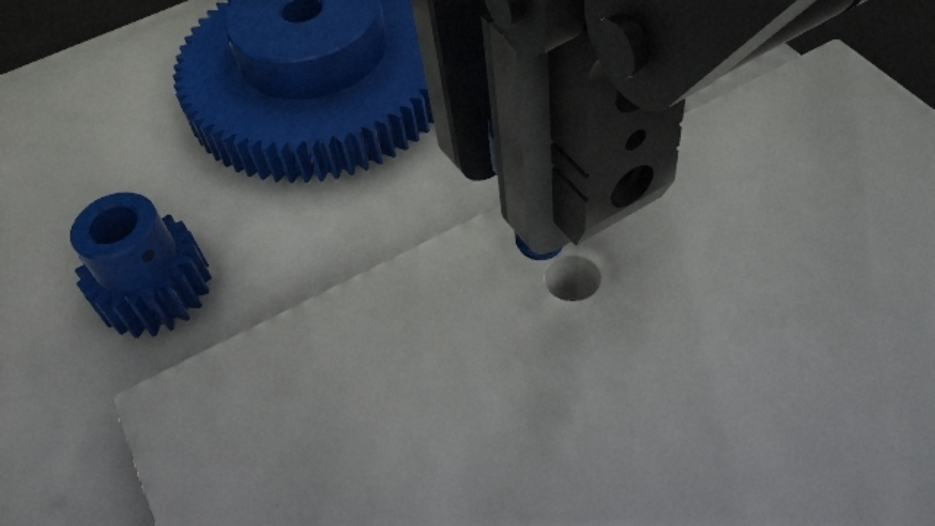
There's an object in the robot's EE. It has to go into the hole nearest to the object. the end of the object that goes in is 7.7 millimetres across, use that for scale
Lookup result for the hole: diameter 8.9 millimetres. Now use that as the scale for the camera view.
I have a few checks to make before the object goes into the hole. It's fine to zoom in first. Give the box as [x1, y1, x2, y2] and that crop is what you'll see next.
[440, 160, 650, 370]
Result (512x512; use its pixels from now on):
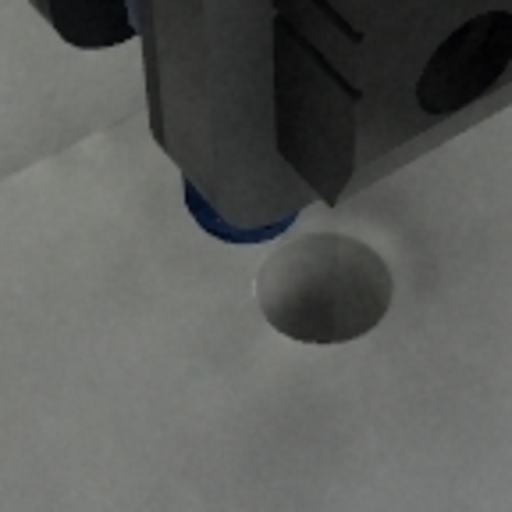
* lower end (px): (243, 197)
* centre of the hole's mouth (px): (322, 285)
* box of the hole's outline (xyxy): [256, 232, 389, 340]
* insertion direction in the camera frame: [0.09, 0.60, 0.80]
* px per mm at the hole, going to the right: 14.9
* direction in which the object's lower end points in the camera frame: [0.10, 0.59, 0.80]
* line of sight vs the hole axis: 35.6 deg
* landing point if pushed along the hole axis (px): (247, 269)
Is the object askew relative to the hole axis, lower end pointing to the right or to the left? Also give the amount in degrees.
right, 0.5 deg
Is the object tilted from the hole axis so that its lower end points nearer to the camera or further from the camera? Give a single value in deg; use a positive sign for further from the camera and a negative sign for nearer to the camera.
0.2
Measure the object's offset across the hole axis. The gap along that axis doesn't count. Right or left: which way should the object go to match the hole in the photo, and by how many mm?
Right, 5 mm
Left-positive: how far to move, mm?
-5 mm
